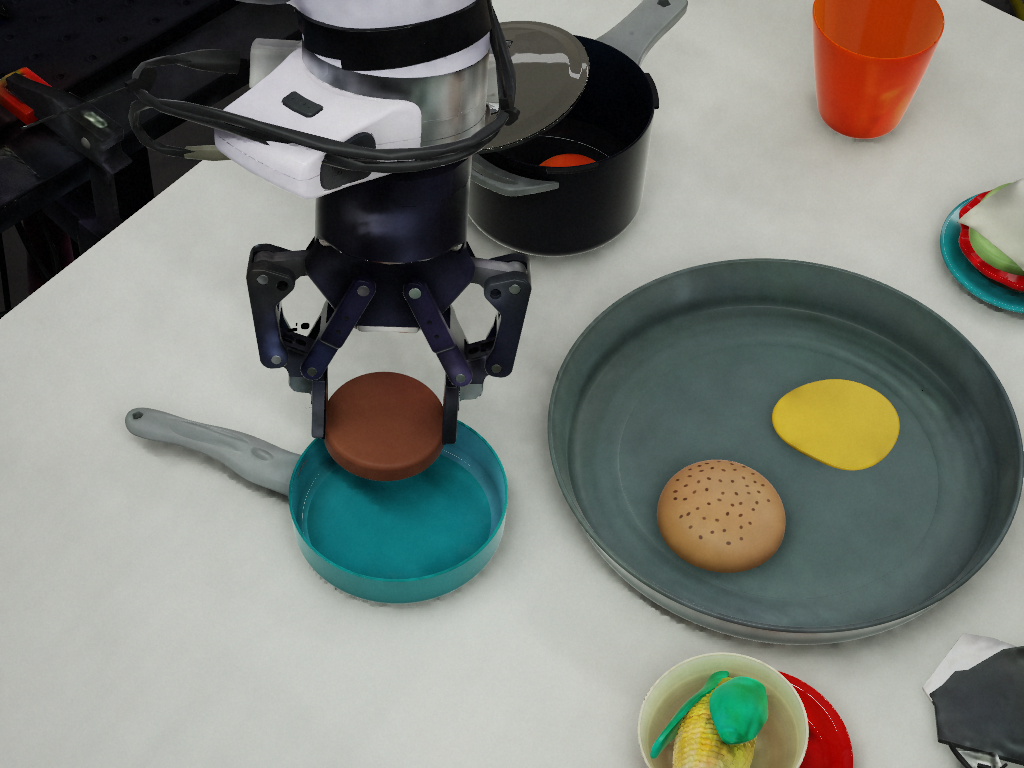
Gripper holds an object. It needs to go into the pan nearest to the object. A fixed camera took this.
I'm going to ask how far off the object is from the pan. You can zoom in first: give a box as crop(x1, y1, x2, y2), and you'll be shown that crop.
crop(220, 230, 700, 710)
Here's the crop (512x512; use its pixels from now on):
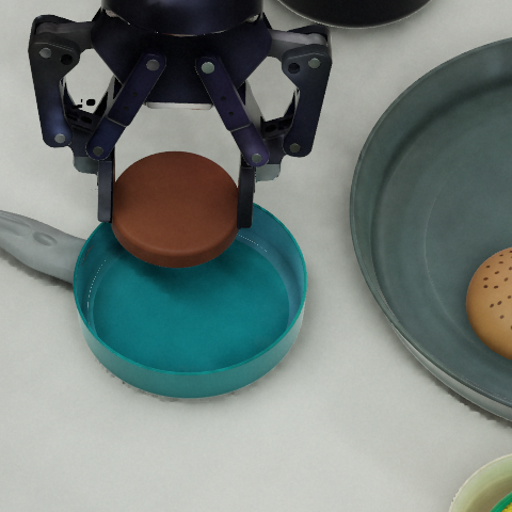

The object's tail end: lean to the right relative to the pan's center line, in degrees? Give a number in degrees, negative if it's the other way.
1

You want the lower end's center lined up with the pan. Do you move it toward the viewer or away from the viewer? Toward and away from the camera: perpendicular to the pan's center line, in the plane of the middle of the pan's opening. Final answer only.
toward

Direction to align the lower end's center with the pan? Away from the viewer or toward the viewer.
toward

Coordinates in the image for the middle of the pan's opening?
(190, 278)

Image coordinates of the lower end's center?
(176, 217)

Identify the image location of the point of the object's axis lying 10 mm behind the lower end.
(176, 204)

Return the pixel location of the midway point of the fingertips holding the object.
(174, 223)

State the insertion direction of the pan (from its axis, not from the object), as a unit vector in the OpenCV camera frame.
[-0.02, 0.64, 0.77]

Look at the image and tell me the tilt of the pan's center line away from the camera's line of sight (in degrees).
37°

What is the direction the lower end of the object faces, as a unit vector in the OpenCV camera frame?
[-0.05, 0.64, 0.77]

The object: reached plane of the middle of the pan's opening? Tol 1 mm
no

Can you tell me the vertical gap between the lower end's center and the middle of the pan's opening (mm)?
8.1 mm

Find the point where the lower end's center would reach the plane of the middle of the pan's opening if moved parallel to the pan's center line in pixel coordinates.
(176, 227)

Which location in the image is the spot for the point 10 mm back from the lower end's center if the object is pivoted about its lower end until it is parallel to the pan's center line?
(175, 204)
